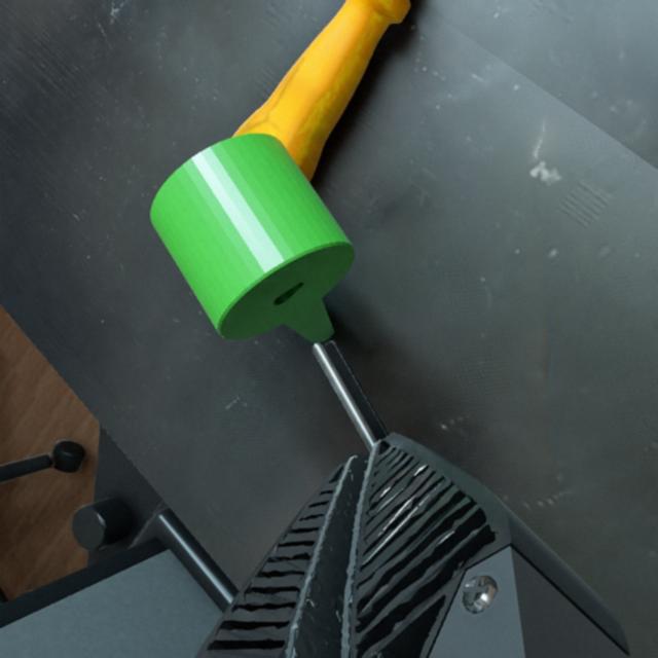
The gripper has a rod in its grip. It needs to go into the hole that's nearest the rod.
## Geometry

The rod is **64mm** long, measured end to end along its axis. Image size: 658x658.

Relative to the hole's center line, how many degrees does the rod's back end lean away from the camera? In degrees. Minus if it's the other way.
0
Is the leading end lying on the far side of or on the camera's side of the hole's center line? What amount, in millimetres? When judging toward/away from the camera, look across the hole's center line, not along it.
9 mm to the camera's side
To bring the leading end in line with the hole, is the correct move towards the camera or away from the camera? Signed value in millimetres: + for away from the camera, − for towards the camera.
+9
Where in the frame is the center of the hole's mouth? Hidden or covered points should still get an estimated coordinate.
(289, 294)
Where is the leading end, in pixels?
(321, 341)
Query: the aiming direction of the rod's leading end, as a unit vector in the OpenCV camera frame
[-0.48, -0.84, 0.24]
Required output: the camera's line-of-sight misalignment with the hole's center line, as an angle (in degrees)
72
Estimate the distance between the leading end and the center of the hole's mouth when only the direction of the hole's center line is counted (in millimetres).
15
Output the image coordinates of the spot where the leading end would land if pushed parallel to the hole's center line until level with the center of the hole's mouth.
(282, 282)
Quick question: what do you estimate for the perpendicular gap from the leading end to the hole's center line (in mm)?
9
